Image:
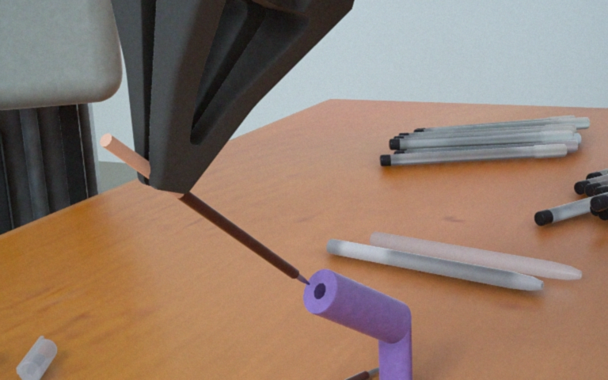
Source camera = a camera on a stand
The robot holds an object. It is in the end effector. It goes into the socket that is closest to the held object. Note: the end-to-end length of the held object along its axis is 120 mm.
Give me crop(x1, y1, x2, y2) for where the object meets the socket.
crop(240, 240, 340, 340)
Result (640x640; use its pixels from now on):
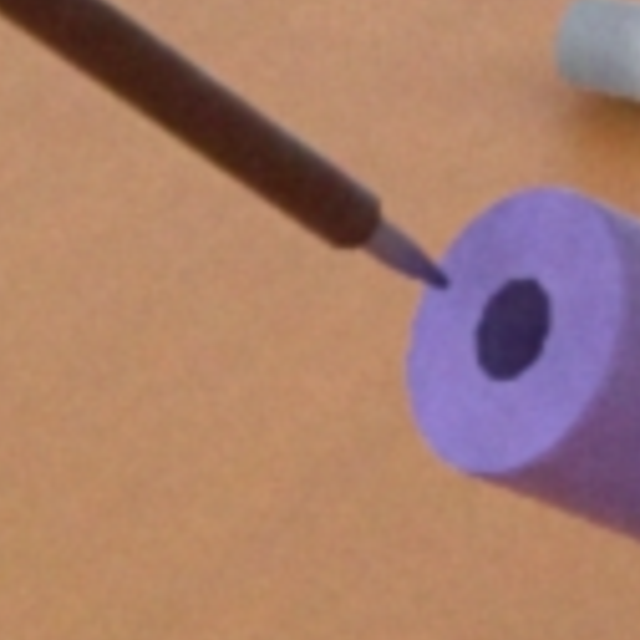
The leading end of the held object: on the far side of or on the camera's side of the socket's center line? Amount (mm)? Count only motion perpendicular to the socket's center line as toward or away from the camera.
Far side, 2.0 mm
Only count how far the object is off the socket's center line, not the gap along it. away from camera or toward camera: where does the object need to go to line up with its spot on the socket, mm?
toward camera, 2.0 mm
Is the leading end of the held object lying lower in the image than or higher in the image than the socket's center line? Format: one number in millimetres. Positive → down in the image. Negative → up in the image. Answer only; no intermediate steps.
-0.8
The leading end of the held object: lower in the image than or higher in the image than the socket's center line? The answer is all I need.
Higher
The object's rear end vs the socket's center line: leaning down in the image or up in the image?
Up
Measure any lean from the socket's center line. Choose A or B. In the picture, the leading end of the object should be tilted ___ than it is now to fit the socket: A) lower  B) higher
B
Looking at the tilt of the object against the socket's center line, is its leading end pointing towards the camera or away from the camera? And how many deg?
Away, 16°
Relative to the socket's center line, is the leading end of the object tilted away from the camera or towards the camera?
Away
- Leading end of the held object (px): [448, 287]
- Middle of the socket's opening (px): [512, 329]
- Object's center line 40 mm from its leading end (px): [99, 39]
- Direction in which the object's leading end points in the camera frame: [0.45, 0.40, 0.80]
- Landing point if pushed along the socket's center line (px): [497, 307]
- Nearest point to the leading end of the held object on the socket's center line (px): [464, 308]
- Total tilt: 18°
